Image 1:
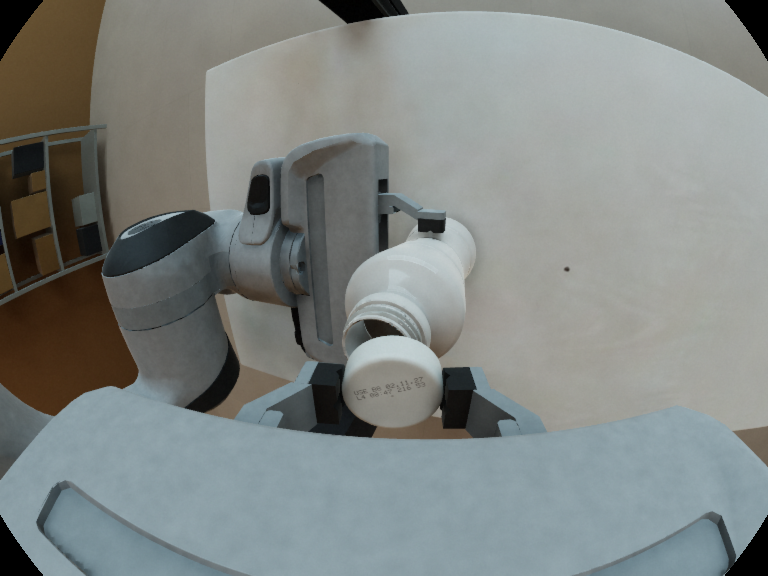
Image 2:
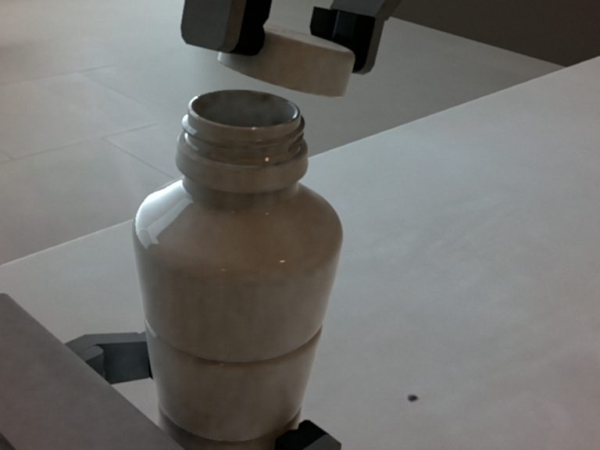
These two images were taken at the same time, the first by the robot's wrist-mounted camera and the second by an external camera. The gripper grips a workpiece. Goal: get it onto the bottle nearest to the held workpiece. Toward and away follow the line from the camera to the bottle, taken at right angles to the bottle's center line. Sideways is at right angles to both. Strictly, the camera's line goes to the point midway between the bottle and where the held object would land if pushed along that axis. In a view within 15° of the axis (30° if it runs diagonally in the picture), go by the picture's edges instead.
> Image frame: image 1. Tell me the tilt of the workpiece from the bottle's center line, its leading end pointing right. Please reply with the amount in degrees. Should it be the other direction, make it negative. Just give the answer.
-14
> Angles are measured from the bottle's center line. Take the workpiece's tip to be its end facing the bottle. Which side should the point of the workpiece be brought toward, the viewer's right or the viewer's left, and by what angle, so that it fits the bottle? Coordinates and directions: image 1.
The viewer's right, 14°
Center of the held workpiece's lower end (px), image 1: [393, 375]
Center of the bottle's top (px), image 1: [376, 351]
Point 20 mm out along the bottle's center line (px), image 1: [358, 378]
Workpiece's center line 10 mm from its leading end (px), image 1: [392, 392]
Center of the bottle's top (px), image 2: [244, 107]
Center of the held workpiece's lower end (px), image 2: [281, 77]
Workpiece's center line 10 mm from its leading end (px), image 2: [290, 44]
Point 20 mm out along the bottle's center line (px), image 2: [247, 40]
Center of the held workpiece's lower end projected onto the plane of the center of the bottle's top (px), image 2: [279, 104]
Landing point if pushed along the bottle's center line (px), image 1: [399, 363]
